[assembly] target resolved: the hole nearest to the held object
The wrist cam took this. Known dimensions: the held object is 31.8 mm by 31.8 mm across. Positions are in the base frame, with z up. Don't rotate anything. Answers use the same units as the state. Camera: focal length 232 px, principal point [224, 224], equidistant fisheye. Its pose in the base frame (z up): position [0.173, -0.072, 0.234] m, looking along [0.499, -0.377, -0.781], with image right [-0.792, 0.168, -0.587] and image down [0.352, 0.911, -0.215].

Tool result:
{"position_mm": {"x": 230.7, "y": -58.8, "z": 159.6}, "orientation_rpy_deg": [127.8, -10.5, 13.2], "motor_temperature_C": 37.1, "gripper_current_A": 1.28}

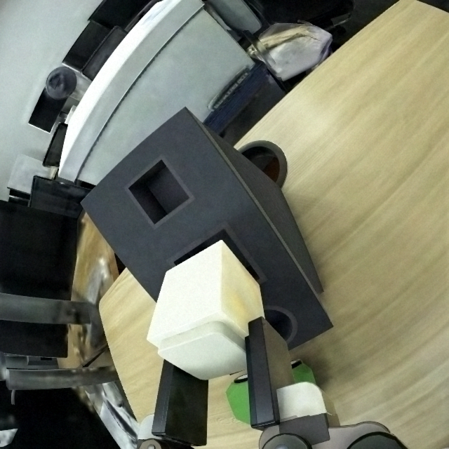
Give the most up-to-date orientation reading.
[127.8, -10.5, 13.2]

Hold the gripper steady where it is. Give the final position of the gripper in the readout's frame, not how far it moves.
{"x": 230.7, "y": -58.8, "z": 159.6}
